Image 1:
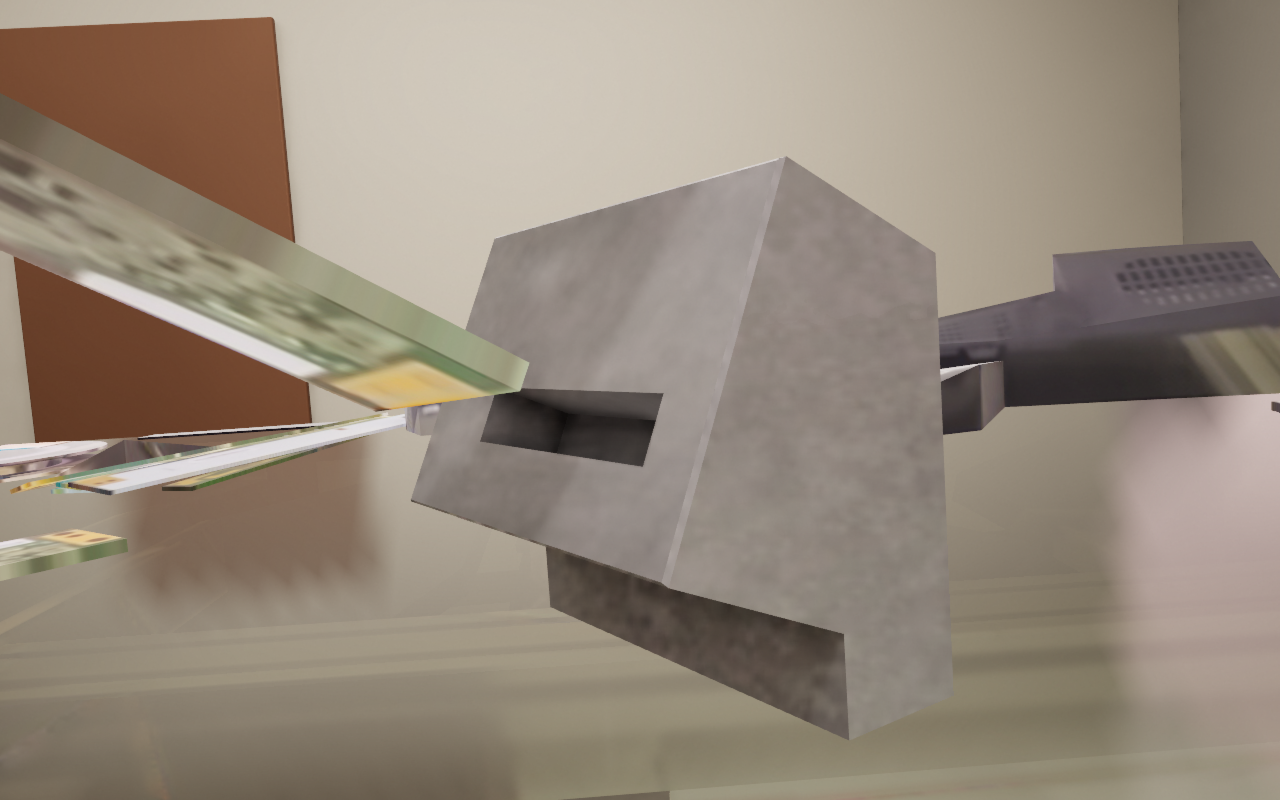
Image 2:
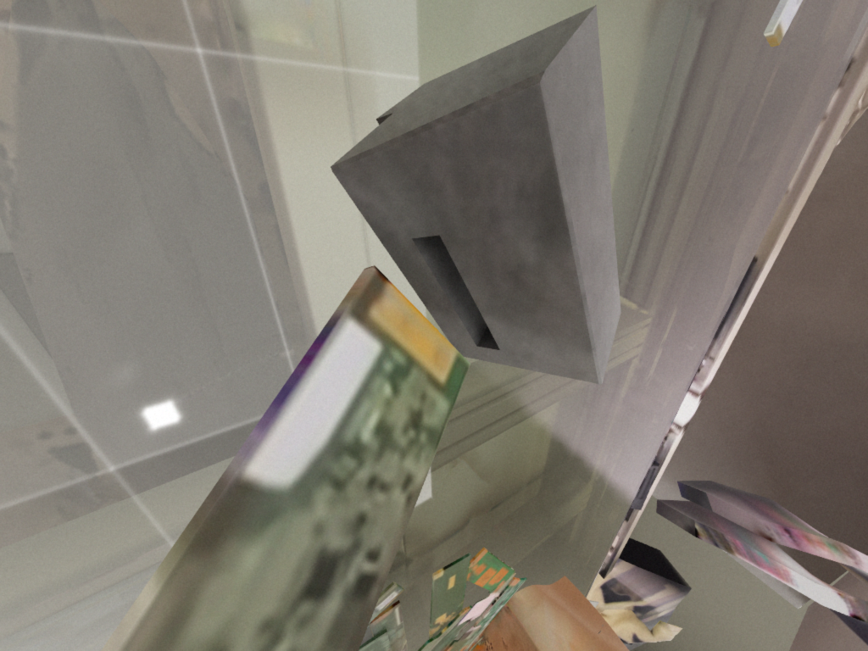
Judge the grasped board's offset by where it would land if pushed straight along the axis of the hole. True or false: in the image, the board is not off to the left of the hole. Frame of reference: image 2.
False
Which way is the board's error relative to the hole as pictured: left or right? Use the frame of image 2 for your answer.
Left
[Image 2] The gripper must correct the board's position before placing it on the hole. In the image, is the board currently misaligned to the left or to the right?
To the left
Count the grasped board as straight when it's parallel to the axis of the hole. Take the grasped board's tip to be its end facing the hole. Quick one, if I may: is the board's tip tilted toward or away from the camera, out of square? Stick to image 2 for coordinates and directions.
Away
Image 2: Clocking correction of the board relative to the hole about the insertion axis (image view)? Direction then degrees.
CW 7 deg
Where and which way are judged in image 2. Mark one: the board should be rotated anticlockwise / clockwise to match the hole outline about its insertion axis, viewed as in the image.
clockwise
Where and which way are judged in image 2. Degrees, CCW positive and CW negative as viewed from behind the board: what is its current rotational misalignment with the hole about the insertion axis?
7°
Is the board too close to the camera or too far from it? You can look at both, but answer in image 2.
Too close
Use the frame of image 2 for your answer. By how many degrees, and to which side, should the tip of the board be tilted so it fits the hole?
5° to the right
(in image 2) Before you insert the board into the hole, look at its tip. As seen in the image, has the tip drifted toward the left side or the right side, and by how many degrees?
The left side, 5 degrees
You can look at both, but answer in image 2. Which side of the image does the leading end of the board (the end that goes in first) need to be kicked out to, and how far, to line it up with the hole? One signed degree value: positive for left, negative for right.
-5°
